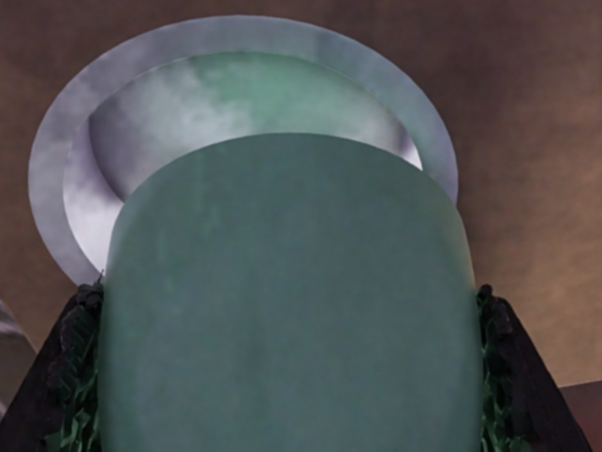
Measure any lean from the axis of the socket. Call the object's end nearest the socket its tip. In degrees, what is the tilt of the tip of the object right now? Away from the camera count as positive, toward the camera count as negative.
-6°
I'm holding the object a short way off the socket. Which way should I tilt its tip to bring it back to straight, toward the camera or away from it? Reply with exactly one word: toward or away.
away
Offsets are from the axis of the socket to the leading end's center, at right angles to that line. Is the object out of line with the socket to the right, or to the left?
right
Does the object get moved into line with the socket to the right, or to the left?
left
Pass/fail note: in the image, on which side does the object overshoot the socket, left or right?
Right
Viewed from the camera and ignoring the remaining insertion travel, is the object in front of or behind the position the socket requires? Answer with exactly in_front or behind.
behind
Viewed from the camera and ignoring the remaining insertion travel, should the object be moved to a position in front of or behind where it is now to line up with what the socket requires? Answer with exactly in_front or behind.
in_front
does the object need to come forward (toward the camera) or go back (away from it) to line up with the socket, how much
forward, 3.4 mm
